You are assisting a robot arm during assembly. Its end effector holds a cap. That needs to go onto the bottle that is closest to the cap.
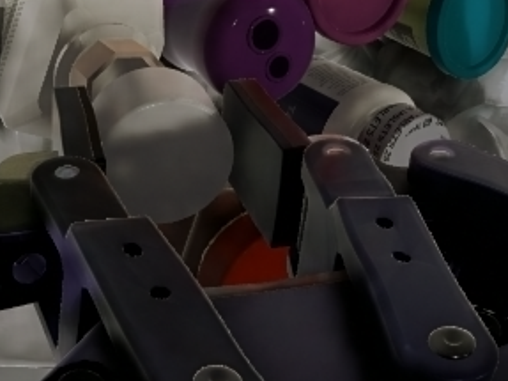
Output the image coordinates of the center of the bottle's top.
[130, 97]

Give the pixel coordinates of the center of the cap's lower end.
[150, 129]

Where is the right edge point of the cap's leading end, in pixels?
[214, 126]

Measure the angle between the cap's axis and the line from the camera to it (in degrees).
27°

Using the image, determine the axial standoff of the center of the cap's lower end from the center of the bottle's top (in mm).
19.7 mm

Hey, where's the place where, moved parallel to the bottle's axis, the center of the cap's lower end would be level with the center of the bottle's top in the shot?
[122, 103]

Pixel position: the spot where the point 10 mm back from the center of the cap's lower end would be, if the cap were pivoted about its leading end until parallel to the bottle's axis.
[166, 144]

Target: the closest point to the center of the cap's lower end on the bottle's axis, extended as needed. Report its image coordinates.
[158, 122]

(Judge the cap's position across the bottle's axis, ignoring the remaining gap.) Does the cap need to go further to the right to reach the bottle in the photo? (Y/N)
Y

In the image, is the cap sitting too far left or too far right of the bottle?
Left

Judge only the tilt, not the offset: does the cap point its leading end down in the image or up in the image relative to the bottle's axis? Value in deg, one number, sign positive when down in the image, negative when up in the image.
-5

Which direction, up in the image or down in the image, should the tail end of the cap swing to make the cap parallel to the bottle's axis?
Up

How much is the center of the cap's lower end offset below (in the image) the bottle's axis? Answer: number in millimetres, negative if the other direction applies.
1.4

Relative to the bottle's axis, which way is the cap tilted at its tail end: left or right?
Left
